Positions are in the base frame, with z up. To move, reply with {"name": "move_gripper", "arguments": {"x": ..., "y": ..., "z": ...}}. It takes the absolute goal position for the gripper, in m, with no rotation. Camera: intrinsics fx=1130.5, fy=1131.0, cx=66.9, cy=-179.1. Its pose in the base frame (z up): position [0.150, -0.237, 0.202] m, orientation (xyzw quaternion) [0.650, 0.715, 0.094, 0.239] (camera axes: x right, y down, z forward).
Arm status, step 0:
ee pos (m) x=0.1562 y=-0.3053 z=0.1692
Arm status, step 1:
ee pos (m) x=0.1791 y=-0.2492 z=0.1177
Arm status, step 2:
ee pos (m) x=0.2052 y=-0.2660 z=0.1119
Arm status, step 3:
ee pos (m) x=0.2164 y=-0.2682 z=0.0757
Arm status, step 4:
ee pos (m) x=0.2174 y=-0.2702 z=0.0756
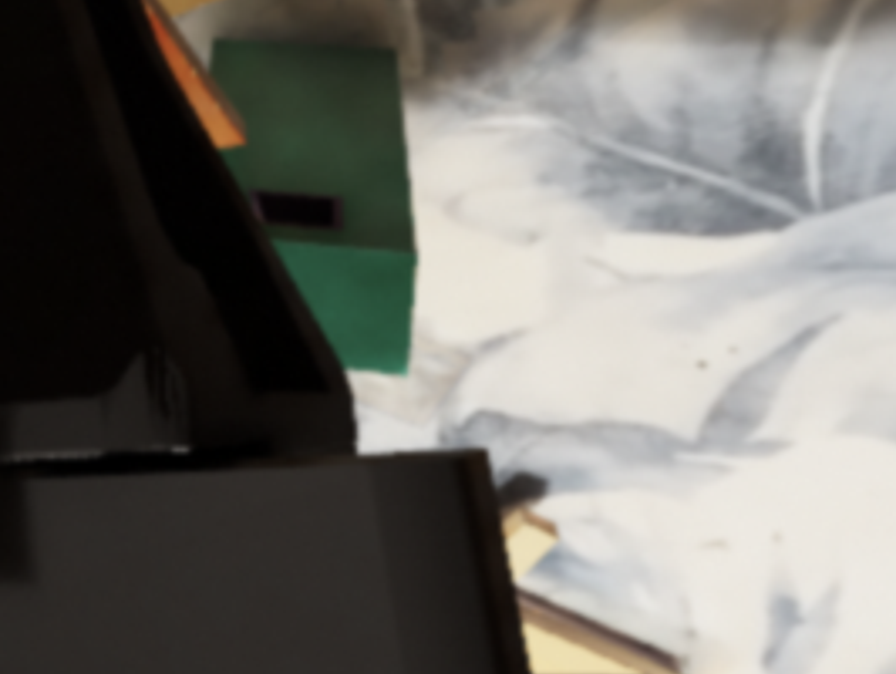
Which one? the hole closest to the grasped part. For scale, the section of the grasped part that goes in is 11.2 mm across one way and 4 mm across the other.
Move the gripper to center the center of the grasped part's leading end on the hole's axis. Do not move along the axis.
{"name": "move_gripper", "arguments": {"x": 0.2157, "y": -0.2564, "z": 0.0763}}
